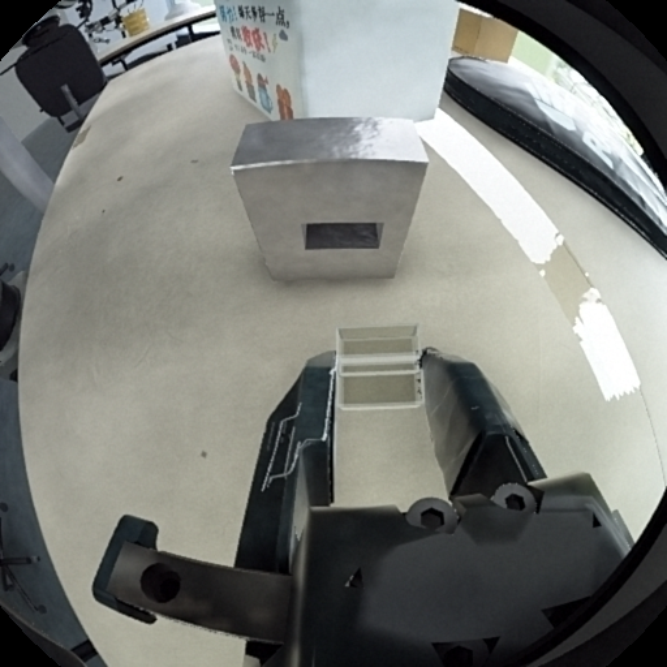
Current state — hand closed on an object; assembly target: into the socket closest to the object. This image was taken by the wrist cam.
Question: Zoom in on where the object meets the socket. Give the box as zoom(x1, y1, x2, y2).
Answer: zoom(220, 170, 490, 440)
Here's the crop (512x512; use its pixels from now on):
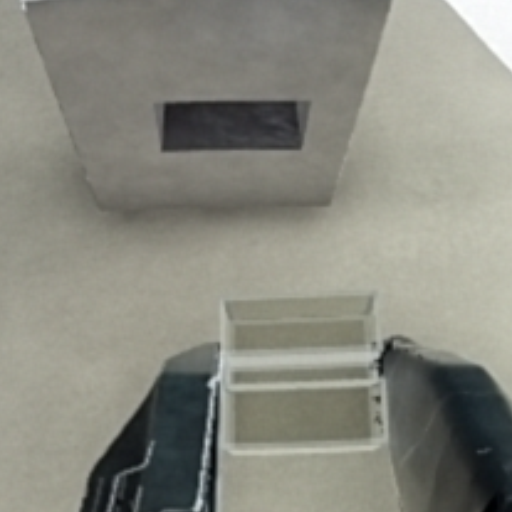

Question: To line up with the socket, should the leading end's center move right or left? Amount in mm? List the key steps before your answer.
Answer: Leading end at [298, 306], socket at [232, 126]
Gap along the axis ≈ 35.2 mm
Pushed straight in, it lands at [286, 156]
Its miss has a component of 51.9 px right
Scale that way ≈ 4.73 px/mm
Offset = 51.9 / 4.73 = 11.0 mm
Answer: 11.0 mm left

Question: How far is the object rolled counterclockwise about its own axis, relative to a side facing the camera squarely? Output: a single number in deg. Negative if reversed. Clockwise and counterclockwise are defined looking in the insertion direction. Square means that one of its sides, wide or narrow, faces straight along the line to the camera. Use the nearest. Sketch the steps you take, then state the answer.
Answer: Across its leading end, its midline runs from [224, 309] to [372, 303]
Square to the camera, that would run from [225, 309] to [372, 302]
So it's rolled about 1° clockwise
Answer: -1

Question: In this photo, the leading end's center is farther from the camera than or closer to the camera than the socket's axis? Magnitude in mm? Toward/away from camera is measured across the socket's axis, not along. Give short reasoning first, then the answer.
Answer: Leading end at [298, 306], socket at [232, 126]
Gap along the axis ≈ 35.2 mm
Pushed straight in, it lands at [286, 156]
Its miss has a component of 33.2 px farther from the camera
Scale that way ≈ 2.8 px/mm
Offset = 33.2 / 2.8 = 11.9 mm
Answer: 11.9 mm farther

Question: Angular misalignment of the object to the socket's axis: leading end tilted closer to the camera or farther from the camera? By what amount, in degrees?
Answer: 1° closer

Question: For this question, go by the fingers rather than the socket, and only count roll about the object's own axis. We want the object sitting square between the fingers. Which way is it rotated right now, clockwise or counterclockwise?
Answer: Right now it's rotated counterclockwise, by 7°.

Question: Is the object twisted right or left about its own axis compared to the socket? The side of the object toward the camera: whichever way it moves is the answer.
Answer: Left
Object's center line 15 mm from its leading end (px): [302, 382]
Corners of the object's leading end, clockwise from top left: [219, 296], [377, 289], [367, 315], [229, 320]
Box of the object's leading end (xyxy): [219, 289, 377, 320]
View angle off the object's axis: 71°
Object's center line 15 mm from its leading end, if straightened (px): [303, 381]
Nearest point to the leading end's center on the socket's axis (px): [237, 285]
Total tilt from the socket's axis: 2°
